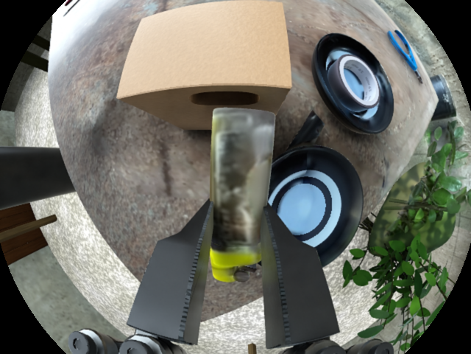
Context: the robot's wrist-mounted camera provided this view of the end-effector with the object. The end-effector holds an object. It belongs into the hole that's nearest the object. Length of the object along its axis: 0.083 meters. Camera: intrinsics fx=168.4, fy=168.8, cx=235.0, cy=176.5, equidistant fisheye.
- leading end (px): (243, 109)
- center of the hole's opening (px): (223, 98)
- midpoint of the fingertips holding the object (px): (237, 200)
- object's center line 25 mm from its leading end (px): (240, 172)
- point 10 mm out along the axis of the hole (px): (221, 123)
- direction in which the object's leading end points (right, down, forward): [0.05, -0.97, -0.23]
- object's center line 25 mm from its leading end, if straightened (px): (240, 173)
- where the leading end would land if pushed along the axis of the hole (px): (243, 101)

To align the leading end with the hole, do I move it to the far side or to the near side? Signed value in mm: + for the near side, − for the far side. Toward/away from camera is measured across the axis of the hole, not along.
2

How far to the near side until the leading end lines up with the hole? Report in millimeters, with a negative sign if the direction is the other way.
2

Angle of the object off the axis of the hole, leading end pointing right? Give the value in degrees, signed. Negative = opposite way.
0

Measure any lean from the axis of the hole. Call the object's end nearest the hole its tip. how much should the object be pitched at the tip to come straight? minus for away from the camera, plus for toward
-8°

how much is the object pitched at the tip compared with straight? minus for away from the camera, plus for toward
+8°
